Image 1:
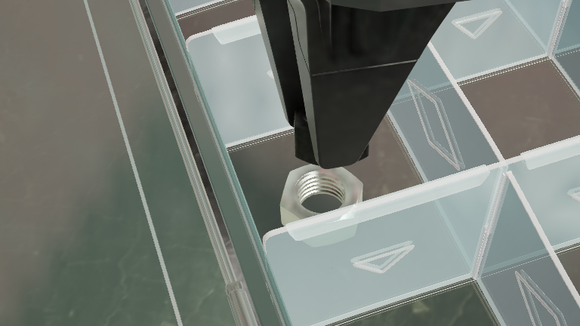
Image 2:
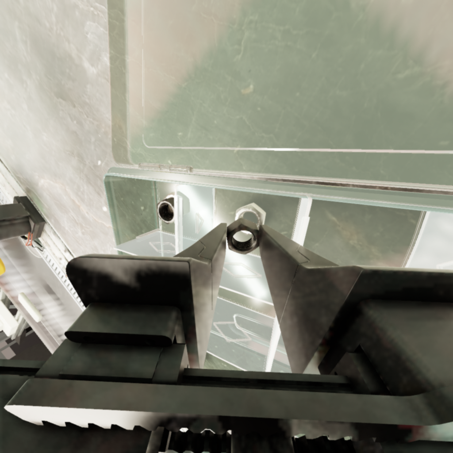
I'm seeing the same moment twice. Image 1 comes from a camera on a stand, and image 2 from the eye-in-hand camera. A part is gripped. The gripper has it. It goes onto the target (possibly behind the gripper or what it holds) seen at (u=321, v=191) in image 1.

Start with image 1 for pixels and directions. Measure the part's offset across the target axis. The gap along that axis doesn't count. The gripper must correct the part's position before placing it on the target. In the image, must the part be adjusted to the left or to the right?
To the left
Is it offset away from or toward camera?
Away
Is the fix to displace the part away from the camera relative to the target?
No
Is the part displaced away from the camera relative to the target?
Yes
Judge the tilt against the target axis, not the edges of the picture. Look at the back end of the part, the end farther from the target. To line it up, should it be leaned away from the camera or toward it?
Toward it
